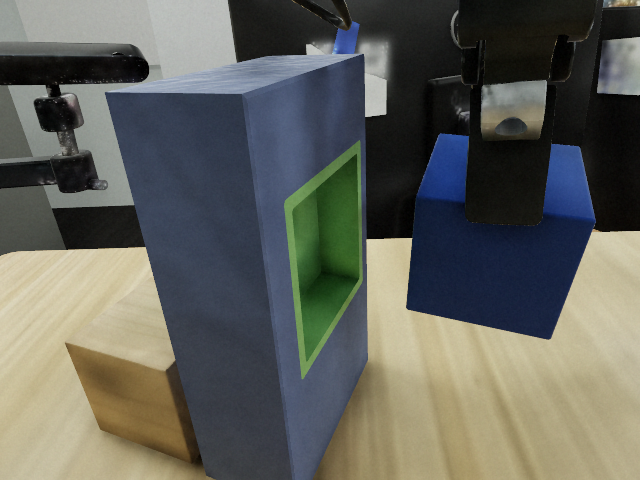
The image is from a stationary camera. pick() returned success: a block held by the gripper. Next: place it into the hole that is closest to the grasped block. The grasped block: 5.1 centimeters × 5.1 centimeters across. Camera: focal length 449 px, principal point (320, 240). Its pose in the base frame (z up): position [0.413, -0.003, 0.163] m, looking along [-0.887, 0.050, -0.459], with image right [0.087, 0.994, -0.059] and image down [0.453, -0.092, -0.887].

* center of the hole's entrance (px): (333, 251)
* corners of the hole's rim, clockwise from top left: (291, 209), (357, 152), (359, 278), (306, 363)
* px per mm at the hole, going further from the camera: 1.0
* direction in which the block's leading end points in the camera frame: [-0.94, -0.17, 0.30]
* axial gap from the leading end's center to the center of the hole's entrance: 25 mm
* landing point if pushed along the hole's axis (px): (360, 212)
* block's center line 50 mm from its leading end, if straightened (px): (565, 235)
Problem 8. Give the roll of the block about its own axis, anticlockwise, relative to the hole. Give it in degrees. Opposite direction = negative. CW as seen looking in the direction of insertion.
9
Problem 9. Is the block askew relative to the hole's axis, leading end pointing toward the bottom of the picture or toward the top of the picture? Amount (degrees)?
up, 2°
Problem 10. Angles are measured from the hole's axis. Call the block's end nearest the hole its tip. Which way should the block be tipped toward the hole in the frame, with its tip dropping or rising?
dropping
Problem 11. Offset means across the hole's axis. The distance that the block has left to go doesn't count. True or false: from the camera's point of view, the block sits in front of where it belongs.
False
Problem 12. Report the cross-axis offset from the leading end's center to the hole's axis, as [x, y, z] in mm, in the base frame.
[27.3, -14.5, -2.1]
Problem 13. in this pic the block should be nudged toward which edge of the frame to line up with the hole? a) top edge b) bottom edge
b
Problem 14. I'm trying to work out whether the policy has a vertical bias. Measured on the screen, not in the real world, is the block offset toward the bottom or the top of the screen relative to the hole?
Top
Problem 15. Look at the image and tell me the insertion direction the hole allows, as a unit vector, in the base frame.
[-0.47, -0.88, 0.00]
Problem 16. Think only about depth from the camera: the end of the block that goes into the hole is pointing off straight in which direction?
Toward the camera
